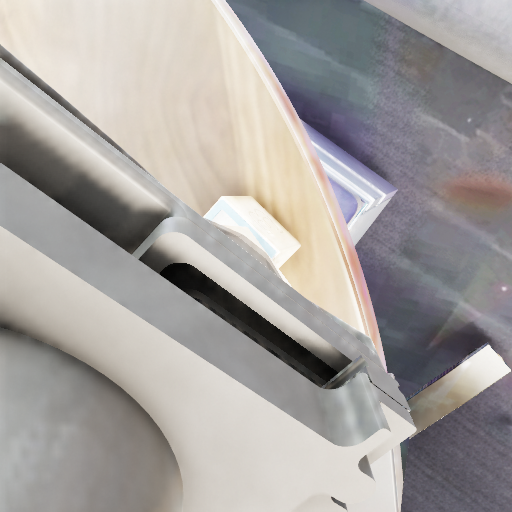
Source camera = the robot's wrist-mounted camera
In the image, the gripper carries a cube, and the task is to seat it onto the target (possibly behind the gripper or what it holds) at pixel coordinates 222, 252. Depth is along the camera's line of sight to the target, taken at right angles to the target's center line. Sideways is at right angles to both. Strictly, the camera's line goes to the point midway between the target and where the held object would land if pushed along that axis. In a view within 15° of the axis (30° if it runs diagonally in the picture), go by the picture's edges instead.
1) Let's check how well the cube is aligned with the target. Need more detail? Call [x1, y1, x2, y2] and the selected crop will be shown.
[130, 120, 420, 410]
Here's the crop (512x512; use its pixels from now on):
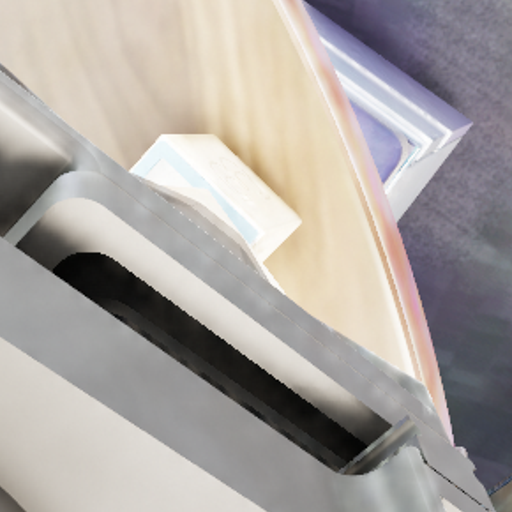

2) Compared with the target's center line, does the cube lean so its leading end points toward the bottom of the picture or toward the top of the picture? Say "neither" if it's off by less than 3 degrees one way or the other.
Down

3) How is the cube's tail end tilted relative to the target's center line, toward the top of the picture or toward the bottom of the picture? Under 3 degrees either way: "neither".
Up

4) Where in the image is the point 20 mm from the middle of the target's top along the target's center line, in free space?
(121, 251)

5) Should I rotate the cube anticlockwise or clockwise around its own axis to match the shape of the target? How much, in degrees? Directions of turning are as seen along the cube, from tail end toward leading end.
6 degrees anticlockwise

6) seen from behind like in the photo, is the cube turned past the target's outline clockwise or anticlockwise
clockwise

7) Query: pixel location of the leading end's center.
(197, 293)

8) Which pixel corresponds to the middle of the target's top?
(164, 234)

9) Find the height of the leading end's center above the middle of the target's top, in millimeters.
4.1

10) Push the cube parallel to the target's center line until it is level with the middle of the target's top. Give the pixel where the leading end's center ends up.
(204, 289)

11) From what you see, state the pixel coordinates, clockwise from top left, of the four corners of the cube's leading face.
(101, 277), (206, 185), (300, 312), (187, 399)

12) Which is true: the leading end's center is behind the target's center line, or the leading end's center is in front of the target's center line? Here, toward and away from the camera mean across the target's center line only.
In front

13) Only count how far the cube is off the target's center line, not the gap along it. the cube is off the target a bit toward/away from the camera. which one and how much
toward, 2.6 mm

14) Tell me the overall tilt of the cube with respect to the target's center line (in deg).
6
